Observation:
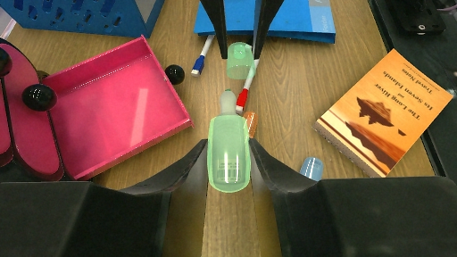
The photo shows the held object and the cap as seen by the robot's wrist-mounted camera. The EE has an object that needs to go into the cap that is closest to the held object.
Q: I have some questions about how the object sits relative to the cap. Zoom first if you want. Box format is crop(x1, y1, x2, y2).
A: crop(180, 20, 280, 120)
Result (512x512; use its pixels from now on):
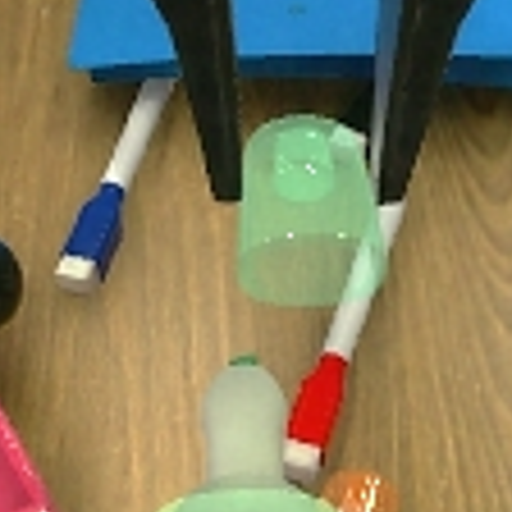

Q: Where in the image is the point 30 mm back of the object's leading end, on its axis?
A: (245, 505)

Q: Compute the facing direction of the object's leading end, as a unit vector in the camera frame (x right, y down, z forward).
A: [-0.01, -0.79, 0.61]

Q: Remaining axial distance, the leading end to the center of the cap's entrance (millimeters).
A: 21 mm

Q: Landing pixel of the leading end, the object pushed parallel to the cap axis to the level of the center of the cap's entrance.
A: (241, 265)

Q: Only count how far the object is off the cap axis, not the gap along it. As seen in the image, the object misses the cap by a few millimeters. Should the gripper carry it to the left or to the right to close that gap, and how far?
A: To the right, 12 mm

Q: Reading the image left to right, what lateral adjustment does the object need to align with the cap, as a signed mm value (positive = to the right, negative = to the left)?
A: +12 mm

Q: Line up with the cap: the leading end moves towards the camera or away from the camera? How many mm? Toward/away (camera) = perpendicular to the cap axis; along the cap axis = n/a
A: away, 2 mm
